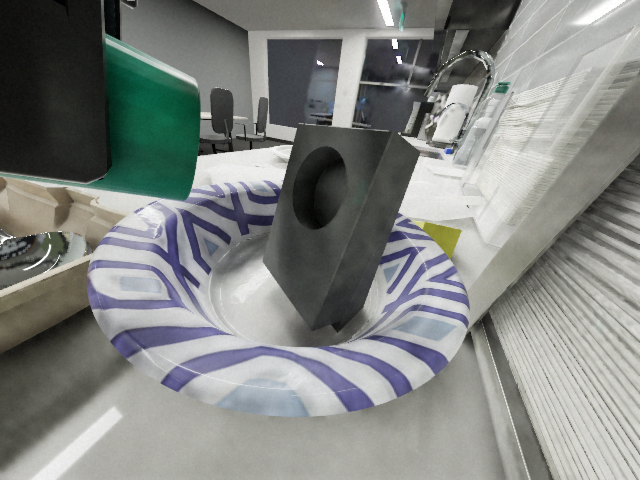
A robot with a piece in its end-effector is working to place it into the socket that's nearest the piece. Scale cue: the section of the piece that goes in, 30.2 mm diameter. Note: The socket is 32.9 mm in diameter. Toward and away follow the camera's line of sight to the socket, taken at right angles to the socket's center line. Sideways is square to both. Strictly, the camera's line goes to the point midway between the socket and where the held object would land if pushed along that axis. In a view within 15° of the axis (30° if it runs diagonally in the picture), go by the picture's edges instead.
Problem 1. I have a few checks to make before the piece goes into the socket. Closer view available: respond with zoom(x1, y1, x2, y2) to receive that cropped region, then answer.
zoom(20, 0, 370, 350)
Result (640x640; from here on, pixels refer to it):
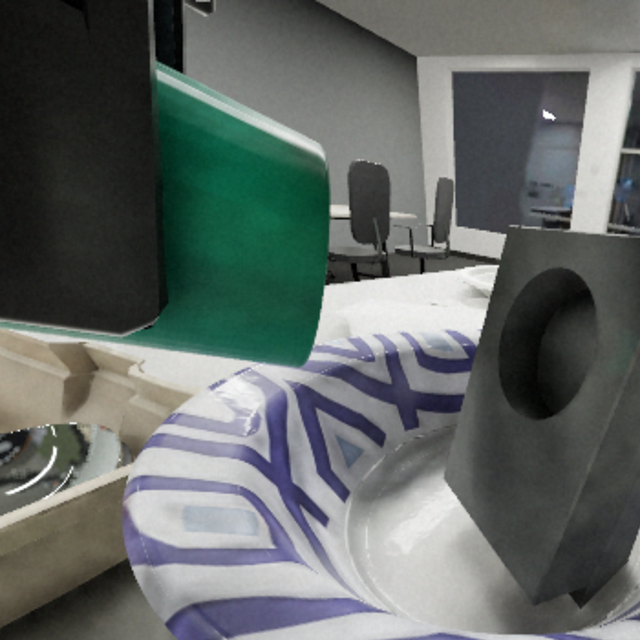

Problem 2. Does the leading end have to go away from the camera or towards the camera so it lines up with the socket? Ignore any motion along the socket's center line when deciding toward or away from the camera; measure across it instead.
towards

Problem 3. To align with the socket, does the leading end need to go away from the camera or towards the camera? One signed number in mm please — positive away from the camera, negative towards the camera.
-3.7
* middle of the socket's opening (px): (539, 345)
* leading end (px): (309, 265)
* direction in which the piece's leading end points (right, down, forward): [0.74, 0.03, 0.68]
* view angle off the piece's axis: 83 deg
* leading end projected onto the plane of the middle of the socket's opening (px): (533, 331)
